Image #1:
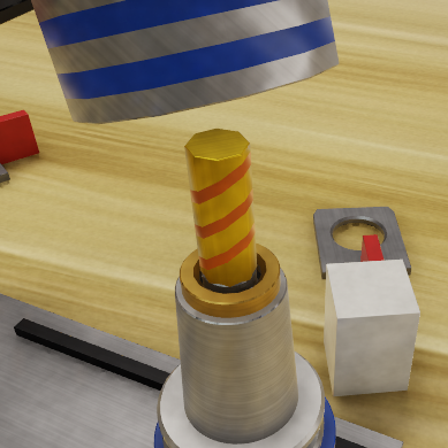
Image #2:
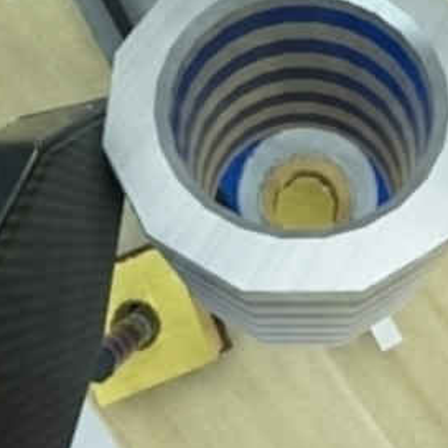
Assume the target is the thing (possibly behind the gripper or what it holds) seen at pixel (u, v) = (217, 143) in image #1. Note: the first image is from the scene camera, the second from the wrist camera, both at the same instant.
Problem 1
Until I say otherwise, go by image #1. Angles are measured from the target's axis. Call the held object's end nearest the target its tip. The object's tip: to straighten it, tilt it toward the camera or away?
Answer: Away, by 20°.
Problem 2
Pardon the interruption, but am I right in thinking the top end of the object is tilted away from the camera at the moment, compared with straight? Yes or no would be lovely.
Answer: Yes
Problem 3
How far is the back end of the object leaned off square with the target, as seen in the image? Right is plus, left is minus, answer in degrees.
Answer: -9°
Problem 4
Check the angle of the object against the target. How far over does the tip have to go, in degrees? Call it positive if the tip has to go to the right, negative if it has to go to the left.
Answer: -9°
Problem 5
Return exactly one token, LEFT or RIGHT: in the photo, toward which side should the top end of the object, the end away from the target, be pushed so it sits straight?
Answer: RIGHT
